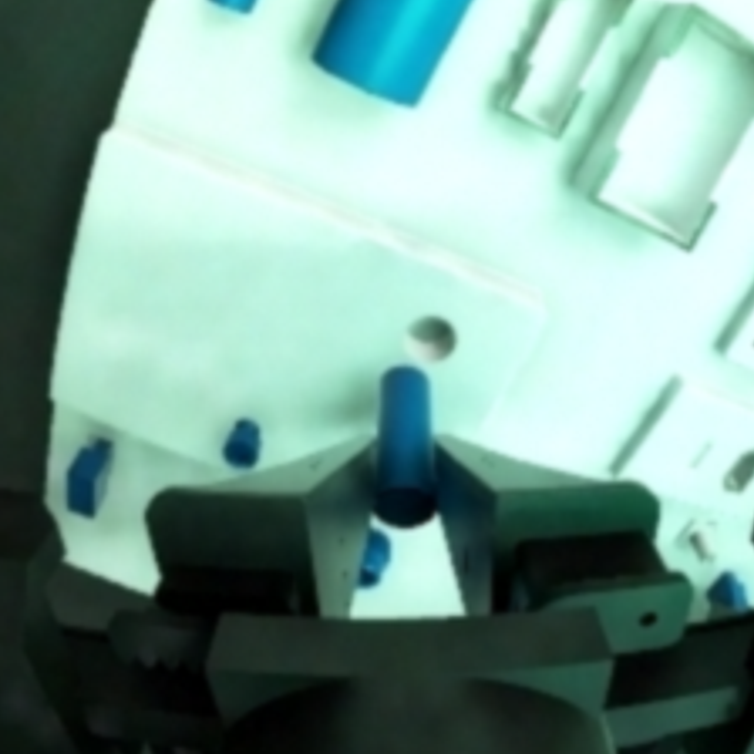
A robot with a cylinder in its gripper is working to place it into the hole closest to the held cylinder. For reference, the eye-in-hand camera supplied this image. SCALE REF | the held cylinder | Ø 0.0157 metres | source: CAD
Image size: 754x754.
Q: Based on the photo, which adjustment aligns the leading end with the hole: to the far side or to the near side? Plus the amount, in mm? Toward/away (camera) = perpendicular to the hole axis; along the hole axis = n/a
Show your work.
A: Leading end at [404, 385], hole at [429, 340]
Gap along the axis ≈ 17.1 mm
Pushed straight in, it lands at [404, 356]
Its miss has a component of 14.9 px to the far side
Scale that way ≈ 2.72 px/mm
Offset = 14.9 / 2.72 = 5.5 mm
=> 5.5 mm to the near side
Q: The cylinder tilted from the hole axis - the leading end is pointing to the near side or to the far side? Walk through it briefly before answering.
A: If it were straight, the cylinder would be seen about 33° from end-on
It's seen about 38° from end-on
Its rear end leans 38 - 33 = 5° to the far side, so its leading end points to the near side
=> near side
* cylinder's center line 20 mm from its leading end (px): [404, 430]
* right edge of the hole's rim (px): [456, 339]
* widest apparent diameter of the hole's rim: 53 px
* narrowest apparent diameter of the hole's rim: 46 px
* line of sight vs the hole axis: 29°
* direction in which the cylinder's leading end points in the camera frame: [-0.06, -0.51, 0.85]
